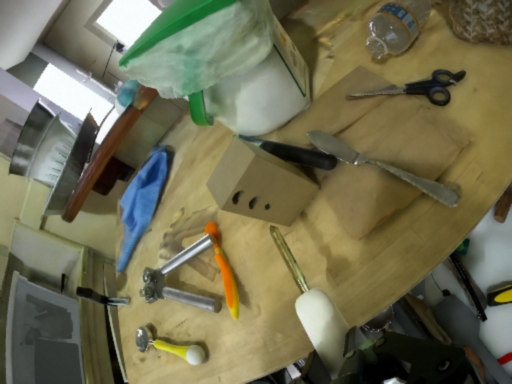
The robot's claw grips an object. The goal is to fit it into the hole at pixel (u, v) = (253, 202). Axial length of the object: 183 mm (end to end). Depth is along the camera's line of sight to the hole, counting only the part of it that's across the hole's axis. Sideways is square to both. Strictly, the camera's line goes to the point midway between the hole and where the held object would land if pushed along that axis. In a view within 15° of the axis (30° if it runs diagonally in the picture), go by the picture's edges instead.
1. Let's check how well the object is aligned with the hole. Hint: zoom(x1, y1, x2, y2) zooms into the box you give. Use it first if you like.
zoom(220, 170, 320, 270)
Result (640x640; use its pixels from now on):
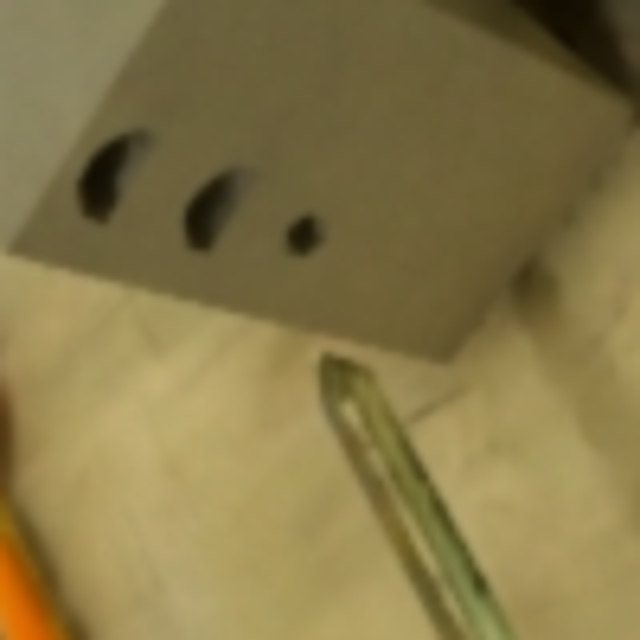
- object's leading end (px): (320, 354)
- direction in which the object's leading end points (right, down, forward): [-0.38, -0.67, 0.63]
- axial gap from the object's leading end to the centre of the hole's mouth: 27 mm
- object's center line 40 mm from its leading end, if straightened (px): (478, 554)
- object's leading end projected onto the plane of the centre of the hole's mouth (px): (231, 239)

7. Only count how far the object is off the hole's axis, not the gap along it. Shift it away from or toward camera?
Toward

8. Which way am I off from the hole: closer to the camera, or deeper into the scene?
Deeper into the scene.

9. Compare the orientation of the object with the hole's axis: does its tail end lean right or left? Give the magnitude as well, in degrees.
left, 8 degrees

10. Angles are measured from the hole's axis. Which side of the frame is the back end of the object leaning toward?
Left

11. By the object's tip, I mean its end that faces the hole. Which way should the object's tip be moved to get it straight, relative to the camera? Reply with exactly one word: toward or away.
away
